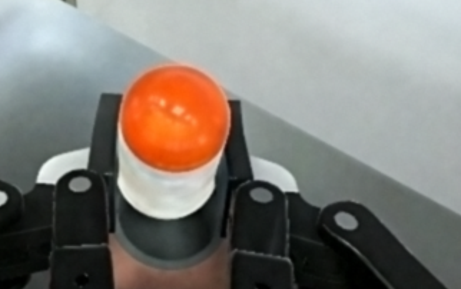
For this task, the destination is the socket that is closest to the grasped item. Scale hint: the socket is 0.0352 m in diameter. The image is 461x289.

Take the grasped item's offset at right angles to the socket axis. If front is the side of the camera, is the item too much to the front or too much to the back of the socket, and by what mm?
Too much to the back, 10 mm.

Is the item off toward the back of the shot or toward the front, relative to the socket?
Toward the back

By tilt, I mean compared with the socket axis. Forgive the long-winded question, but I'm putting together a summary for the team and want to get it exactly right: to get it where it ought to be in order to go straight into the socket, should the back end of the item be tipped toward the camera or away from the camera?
Away

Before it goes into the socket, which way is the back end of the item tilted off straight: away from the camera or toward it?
The back end is tilted 13° toward the camera.

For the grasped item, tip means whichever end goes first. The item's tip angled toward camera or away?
away

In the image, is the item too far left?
Yes

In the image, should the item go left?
No

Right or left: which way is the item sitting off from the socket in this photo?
left
